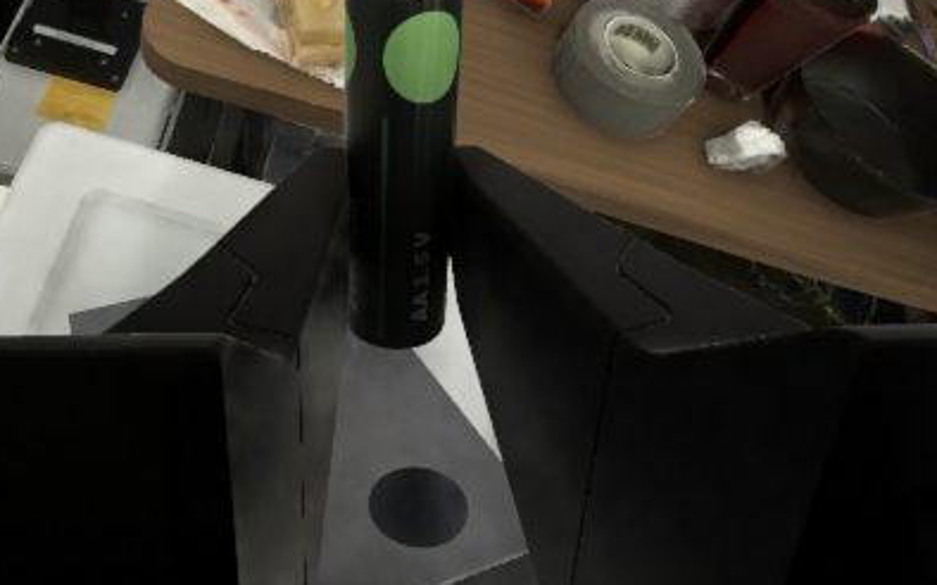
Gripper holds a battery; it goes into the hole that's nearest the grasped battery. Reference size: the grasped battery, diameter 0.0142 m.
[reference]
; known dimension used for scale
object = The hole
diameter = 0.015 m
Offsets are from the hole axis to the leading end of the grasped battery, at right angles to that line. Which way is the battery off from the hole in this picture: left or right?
left
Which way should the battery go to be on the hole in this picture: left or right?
right
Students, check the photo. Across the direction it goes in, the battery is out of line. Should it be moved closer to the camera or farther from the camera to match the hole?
Closer
